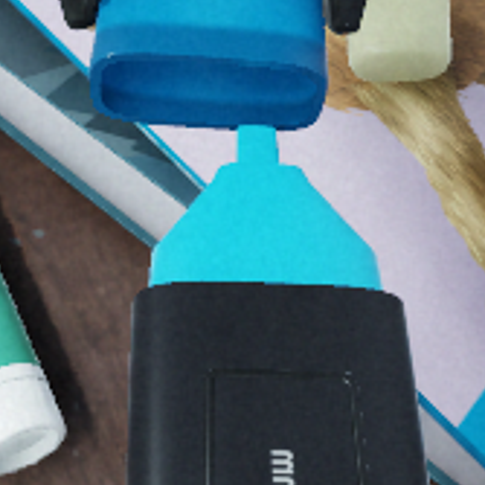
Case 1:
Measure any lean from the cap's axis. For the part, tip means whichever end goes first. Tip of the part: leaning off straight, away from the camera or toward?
Away

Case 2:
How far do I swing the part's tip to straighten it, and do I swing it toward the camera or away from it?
5°, toward the camera

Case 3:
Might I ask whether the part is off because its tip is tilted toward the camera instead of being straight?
No

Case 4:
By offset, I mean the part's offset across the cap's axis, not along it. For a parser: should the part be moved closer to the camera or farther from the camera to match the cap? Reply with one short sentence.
It should be moved closer to the camera.

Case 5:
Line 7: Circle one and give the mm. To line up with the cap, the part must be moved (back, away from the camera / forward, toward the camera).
Forward, toward the camera, 4 mm

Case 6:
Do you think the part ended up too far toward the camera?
No

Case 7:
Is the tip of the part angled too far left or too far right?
Too far left

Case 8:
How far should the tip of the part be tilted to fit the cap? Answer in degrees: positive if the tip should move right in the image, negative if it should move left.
+3°

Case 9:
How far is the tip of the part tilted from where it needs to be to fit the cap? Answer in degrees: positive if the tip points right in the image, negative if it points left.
-3°

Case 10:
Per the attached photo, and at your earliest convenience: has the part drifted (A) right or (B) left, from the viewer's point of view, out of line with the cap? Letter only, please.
A
